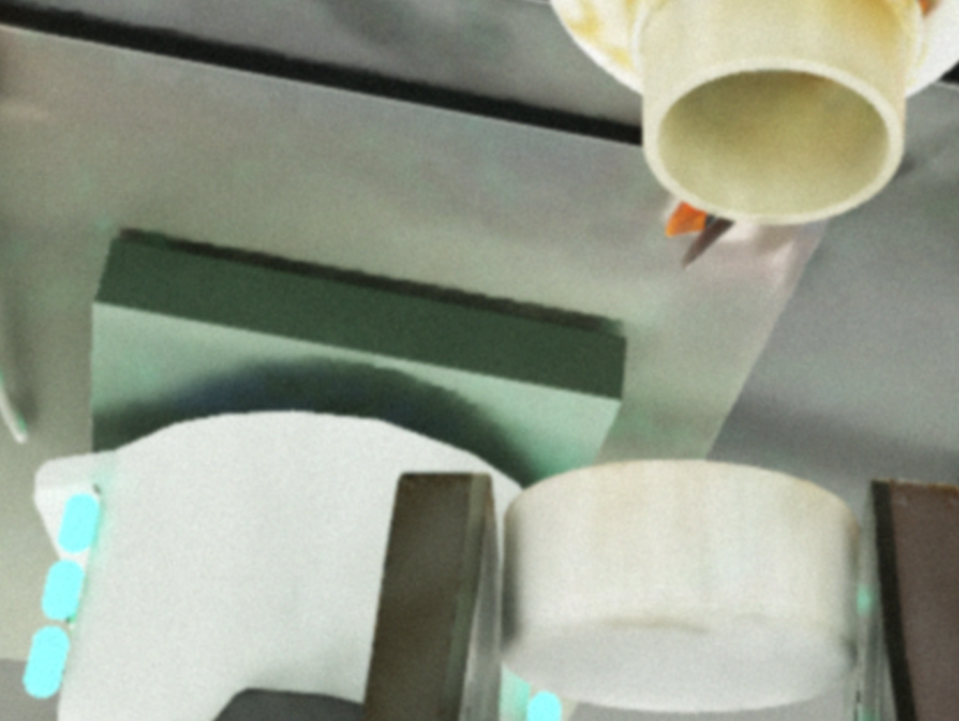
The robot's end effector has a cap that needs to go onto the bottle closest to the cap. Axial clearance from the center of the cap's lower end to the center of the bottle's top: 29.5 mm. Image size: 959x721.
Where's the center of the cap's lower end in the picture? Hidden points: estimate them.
[681, 523]
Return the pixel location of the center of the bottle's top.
[773, 148]
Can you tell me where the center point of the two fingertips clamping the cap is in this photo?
[678, 539]
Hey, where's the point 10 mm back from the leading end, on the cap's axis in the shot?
[678, 651]
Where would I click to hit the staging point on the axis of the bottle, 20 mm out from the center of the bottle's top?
[771, 354]
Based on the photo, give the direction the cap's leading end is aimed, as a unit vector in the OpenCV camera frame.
[0.02, -0.88, 0.47]
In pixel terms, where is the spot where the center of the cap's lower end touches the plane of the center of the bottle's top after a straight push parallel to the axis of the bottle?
[693, 216]
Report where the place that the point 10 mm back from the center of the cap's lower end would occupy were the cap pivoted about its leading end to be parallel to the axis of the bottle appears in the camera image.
[676, 645]
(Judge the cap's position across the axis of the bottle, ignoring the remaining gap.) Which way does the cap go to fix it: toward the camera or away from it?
Toward the camera, 9.3 mm.
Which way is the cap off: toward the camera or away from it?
Away from the camera, 9.3 mm.
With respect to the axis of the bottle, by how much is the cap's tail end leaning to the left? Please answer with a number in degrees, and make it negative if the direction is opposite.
-0.5
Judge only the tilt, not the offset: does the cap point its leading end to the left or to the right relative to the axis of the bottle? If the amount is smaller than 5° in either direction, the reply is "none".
none
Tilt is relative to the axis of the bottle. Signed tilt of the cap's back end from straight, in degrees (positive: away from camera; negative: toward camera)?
+7.5°
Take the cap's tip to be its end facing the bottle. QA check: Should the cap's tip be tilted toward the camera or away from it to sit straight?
The tip should be tilted 7.5° away from the camera.
